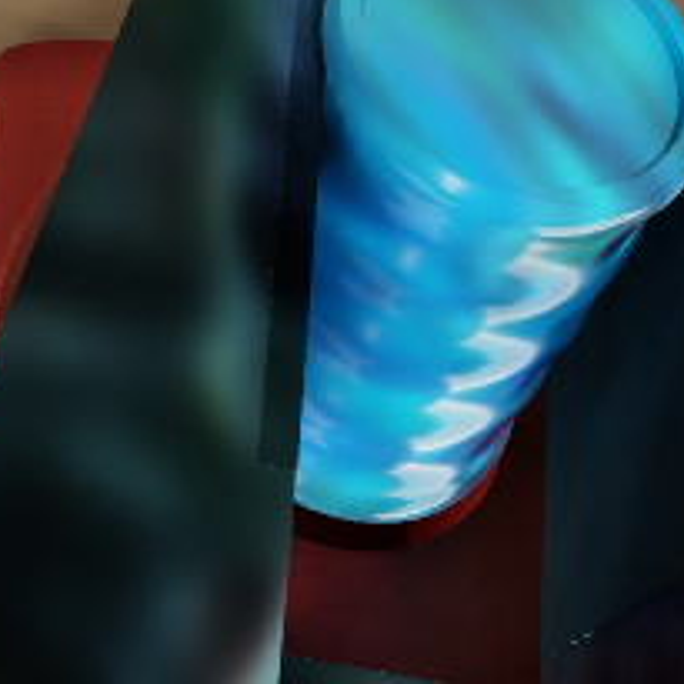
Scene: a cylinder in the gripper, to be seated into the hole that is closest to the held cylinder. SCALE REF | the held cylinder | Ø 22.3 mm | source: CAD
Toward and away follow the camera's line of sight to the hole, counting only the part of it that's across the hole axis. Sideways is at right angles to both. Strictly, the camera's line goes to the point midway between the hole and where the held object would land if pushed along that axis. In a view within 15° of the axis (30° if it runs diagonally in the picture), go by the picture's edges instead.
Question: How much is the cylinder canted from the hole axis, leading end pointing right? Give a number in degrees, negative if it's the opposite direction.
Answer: 2
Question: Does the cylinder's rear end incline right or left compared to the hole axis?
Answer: left
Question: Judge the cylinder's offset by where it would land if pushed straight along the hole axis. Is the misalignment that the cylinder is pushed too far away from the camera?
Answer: No
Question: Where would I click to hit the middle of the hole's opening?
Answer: [339, 376]
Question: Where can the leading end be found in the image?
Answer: [350, 368]
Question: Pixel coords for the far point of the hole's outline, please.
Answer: [414, 257]
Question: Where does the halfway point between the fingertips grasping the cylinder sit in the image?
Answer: [456, 44]
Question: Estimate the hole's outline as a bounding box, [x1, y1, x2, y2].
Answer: [166, 221, 506, 551]
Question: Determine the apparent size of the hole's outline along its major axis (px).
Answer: 365
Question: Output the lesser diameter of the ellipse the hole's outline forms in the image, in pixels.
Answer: 300
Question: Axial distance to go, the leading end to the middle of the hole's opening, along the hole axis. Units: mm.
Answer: 4.4 mm
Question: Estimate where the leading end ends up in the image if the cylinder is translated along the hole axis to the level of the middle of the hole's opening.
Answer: [330, 399]
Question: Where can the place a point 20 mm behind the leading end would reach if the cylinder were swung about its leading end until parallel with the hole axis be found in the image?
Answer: [452, 208]
